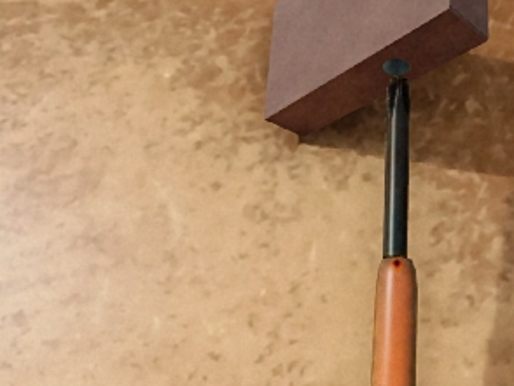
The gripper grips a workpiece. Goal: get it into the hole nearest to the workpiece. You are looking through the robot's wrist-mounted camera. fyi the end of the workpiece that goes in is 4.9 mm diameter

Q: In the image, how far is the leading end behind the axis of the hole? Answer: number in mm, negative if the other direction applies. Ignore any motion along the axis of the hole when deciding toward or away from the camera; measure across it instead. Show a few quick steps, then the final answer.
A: Leading end at [399, 78], hole at [396, 67]
Gap along the axis ≈ 4.0 mm
Pushed straight in, it lands at [399, 61]
Its miss has a component of 6.5 px toward the viewer
Scale that way ≈ 2.96 px/mm
Offset = 6.5 / 2.96 = 2.2 mm
=> -2.2
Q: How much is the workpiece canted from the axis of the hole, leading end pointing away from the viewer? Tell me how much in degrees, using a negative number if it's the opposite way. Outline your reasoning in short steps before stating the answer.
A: Leading end at [399, 78]
50 mm back along its center line: [392, 325]
If it were straight, that would be at [392, 322]
The difference has a component of 3.9 px away from the viewer
At about 0.79 px/mm, that's 3.9 / 0.79 = 4.9 mm
Its rear end leans asin(4.9 / 50) = 6° that way, so its leading end points toward the viewer
=> -6
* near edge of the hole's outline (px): [396, 59]
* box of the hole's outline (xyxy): [383, 59, 409, 75]
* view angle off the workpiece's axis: 62°
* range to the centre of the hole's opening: 12.0 cm
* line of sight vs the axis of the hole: 55°
